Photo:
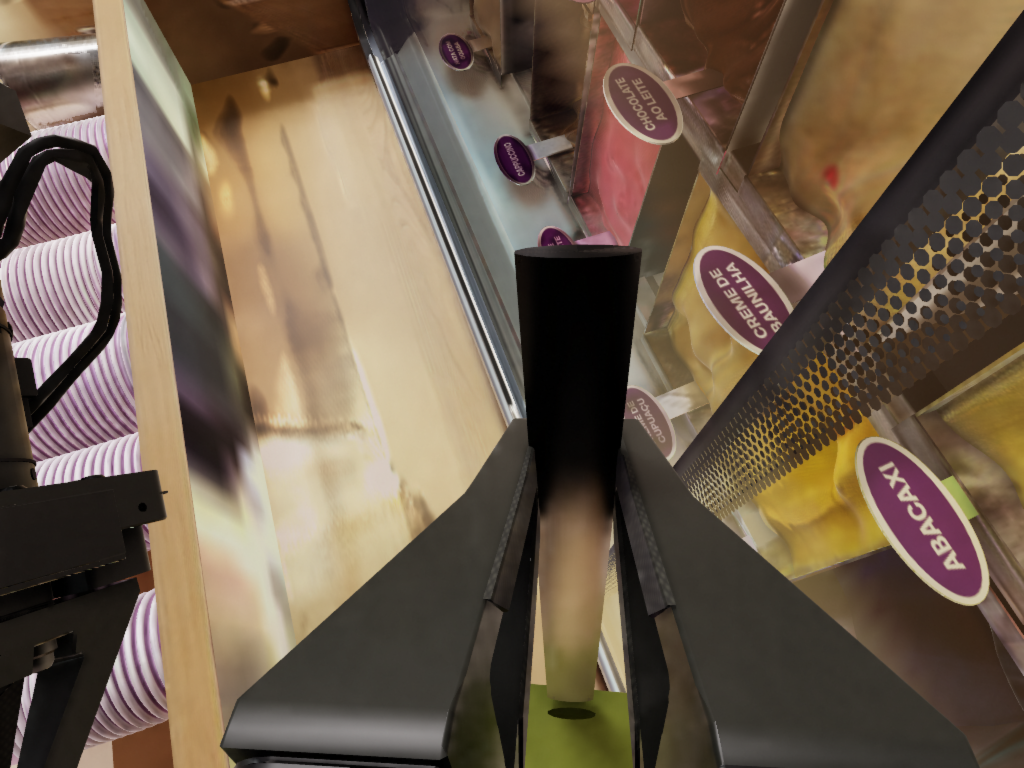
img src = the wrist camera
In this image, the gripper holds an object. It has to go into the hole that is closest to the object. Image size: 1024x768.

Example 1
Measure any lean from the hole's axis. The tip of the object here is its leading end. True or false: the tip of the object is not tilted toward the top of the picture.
True

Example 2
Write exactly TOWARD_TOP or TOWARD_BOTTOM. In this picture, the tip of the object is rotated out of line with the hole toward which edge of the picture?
TOWARD_BOTTOM

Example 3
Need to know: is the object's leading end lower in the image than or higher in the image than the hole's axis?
Higher

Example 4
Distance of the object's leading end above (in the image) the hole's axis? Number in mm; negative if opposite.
4.6

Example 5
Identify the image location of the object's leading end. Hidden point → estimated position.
(570, 697)

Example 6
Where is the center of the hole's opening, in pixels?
(571, 713)

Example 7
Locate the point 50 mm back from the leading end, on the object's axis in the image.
(571, 646)

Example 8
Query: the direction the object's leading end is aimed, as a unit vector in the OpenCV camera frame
[0.07, 0.68, 0.73]

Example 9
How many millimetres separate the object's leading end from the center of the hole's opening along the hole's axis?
Unclear when looking along the axis: probably 0 to 24 mm. A look from the side would settle it.

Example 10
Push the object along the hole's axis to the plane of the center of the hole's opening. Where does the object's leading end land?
(570, 699)
